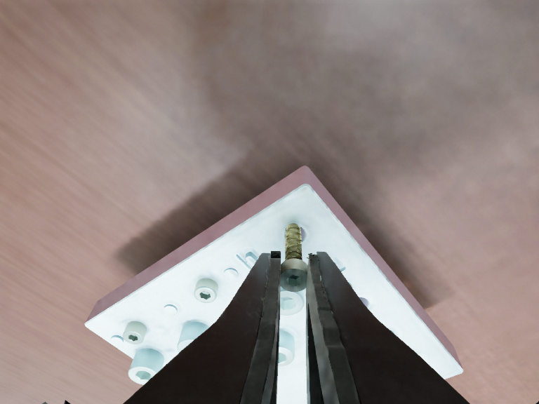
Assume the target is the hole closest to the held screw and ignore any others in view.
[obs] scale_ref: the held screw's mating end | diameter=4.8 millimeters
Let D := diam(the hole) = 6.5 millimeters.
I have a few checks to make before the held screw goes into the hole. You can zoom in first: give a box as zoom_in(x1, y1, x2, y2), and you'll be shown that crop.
zoom_in(240, 200, 350, 310)
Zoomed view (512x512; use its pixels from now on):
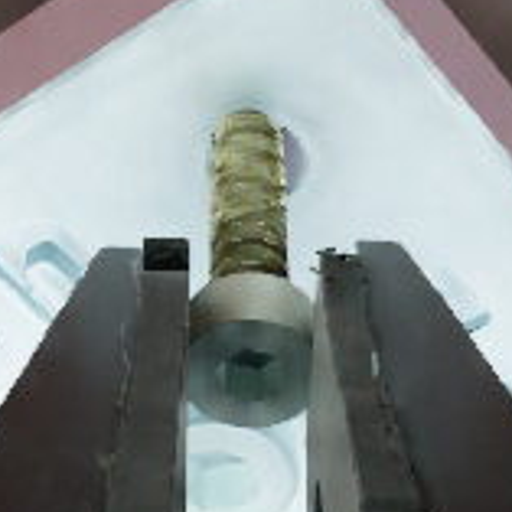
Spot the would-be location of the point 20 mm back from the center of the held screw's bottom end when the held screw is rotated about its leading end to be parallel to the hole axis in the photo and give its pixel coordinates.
(246, 334)
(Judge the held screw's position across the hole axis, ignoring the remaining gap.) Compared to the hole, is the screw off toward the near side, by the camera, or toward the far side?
Toward the near side, 3 mm.
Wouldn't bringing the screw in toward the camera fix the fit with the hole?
No
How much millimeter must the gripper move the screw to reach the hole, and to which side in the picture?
1 mm to the right
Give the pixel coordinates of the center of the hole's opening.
(257, 162)
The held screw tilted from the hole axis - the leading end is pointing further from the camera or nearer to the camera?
further
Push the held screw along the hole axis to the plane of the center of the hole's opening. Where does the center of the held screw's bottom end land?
(246, 123)
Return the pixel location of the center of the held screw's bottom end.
(246, 130)
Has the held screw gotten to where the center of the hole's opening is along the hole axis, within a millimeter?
yes
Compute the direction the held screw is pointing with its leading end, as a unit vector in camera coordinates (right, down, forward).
[0.04, -0.51, 0.86]
